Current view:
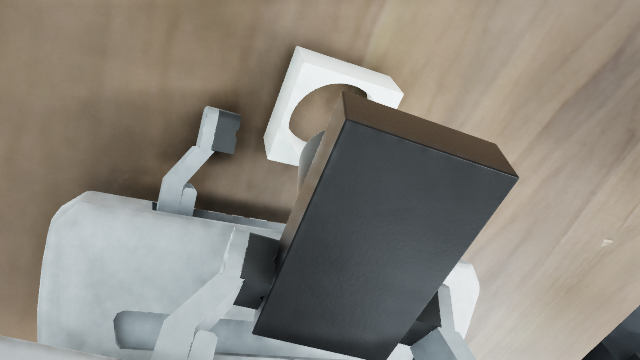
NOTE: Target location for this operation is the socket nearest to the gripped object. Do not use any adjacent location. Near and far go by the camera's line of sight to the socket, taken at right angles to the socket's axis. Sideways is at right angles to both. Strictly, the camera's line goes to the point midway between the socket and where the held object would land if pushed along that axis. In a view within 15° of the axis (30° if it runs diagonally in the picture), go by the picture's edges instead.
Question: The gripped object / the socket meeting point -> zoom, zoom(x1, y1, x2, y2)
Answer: zoom(170, 20, 510, 360)
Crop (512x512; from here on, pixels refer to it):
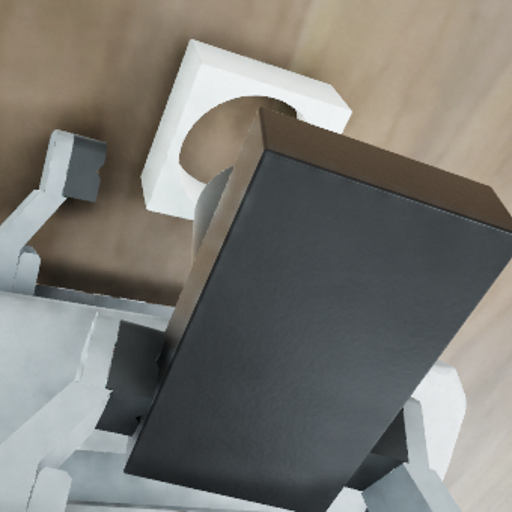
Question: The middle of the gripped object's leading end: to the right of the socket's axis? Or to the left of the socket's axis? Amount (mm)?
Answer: 3.1 mm left
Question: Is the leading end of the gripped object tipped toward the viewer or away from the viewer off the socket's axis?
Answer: away
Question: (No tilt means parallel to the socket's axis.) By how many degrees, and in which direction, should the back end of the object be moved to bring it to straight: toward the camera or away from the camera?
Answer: 6°, away from the camera
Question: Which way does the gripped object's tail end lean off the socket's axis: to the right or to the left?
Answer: left
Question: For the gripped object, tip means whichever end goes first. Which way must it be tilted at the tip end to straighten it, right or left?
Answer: left
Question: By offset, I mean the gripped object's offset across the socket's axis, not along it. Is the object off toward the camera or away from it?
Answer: away
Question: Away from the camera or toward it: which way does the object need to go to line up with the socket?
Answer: toward
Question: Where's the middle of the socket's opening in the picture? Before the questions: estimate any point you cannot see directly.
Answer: (247, 161)
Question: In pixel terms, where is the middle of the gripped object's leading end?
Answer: (260, 218)
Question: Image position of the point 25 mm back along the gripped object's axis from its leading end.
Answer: (265, 272)
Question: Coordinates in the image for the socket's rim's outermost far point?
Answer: (269, 213)
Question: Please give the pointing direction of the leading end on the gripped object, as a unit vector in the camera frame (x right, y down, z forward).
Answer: [-0.01, -0.55, 0.83]
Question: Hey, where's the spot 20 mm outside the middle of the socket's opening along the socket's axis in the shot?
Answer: (263, 197)
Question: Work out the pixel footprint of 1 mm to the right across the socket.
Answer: 3.4
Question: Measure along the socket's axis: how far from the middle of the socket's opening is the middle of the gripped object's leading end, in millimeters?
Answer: 22.1 mm
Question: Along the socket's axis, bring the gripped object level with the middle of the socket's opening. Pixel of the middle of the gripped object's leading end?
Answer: (243, 177)
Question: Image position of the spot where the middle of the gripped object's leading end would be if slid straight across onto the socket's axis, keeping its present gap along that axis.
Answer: (265, 201)
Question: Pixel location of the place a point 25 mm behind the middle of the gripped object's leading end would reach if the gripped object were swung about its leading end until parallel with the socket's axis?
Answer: (283, 275)
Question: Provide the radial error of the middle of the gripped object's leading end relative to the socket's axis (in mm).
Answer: 5.6
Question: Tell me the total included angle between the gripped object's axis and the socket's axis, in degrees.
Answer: 11
